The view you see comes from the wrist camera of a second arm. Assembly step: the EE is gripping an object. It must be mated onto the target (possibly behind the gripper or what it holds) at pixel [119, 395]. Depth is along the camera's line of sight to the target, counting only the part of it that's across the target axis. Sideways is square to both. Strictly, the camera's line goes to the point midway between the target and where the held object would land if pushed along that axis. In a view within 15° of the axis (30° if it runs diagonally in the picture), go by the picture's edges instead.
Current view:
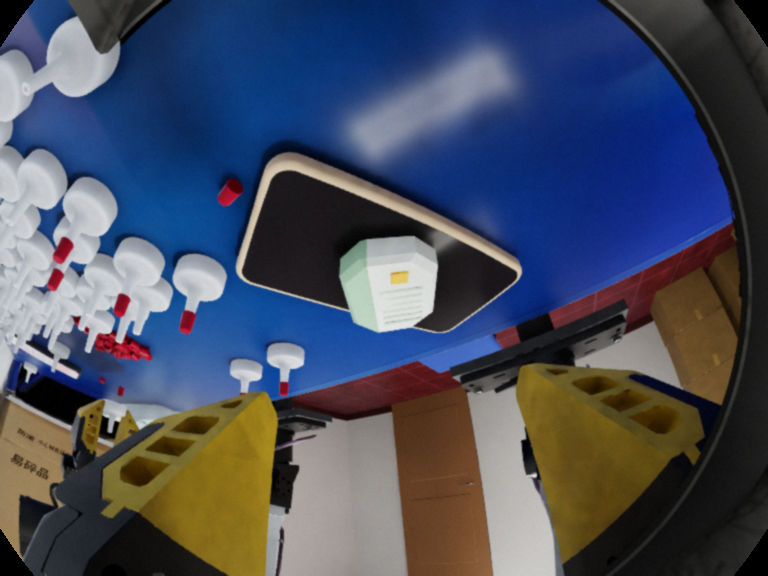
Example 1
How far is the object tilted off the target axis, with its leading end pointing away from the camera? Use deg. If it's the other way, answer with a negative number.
-1

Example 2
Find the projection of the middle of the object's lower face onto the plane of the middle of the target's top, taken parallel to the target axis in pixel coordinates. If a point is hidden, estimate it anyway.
(116, 394)

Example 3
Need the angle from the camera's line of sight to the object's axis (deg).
83°

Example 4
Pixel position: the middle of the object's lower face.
(114, 403)

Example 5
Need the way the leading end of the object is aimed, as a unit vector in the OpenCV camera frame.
[-0.05, -0.82, 0.58]

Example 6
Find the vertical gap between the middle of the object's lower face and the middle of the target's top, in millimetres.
11 mm

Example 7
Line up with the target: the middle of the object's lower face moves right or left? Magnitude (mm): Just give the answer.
right, 4 mm

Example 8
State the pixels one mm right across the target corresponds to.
0.8
